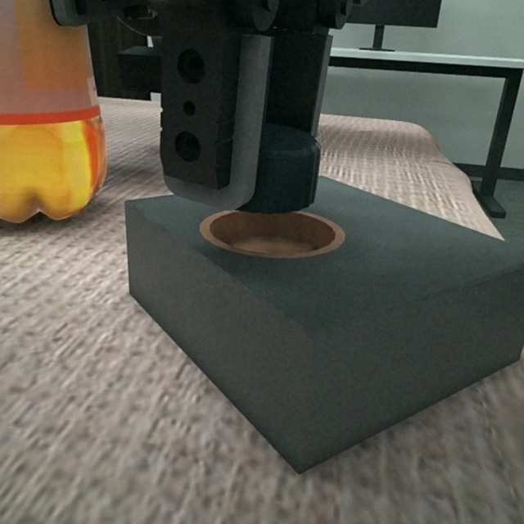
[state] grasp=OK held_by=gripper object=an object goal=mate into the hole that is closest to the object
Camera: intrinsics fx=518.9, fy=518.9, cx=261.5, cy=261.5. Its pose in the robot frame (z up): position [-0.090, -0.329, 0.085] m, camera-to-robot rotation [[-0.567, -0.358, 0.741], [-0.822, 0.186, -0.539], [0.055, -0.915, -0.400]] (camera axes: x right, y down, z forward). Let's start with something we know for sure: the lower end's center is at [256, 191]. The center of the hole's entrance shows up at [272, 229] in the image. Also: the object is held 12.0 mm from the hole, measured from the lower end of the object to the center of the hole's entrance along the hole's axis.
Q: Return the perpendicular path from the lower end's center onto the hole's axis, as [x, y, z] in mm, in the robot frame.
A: [0.2, -6.2, 0.0]
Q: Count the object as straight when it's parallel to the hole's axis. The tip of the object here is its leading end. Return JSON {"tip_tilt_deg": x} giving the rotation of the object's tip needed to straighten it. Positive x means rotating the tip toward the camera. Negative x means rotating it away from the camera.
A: {"tip_tilt_deg": 4}
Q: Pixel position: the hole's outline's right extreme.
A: [335, 233]
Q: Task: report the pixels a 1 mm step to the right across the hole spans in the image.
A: 3.5
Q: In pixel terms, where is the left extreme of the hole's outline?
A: [209, 225]
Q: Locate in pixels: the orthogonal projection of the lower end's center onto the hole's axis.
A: [275, 188]
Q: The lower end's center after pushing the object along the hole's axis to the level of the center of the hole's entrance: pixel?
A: [254, 232]
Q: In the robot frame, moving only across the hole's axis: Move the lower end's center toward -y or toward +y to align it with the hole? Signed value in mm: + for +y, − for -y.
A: -6
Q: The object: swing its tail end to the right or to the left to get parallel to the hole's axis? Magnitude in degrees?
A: 2 degrees left
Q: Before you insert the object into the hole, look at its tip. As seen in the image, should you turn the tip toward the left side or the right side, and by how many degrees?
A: The right side, 2 degrees
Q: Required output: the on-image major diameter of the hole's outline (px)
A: 126
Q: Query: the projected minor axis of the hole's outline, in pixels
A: 44
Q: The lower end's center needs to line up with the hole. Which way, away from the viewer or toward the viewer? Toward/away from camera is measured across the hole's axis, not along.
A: away
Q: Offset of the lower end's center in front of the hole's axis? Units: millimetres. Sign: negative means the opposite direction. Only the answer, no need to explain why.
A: 4
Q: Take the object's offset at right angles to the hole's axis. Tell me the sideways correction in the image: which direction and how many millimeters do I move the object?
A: Right, 5 mm
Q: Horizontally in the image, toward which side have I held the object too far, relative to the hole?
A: The left.
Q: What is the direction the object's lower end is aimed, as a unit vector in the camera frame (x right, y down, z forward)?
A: [-0.09, 0.88, 0.46]
